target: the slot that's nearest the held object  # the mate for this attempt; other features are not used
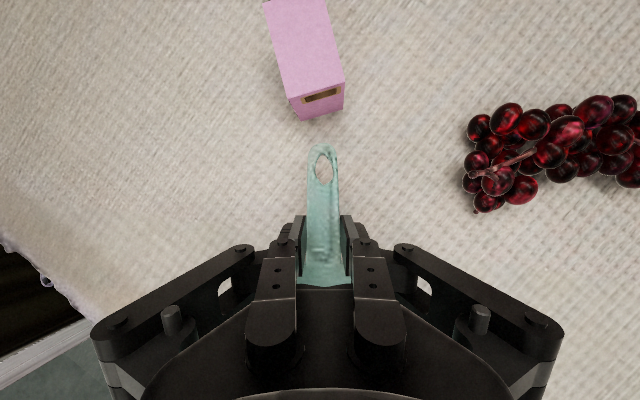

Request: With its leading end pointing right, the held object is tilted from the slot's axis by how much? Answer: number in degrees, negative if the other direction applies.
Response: 14

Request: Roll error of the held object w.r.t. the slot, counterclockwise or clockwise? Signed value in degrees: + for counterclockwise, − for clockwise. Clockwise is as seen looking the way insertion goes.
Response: -4
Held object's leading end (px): (322, 143)
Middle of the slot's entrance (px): (321, 95)
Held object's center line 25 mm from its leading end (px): (323, 182)
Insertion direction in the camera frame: [-0.26, -0.97, -0.04]
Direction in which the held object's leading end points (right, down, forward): [-0.01, -1.00, -0.04]

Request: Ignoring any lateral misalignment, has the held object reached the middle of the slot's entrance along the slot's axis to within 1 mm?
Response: No
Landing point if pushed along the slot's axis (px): (310, 97)
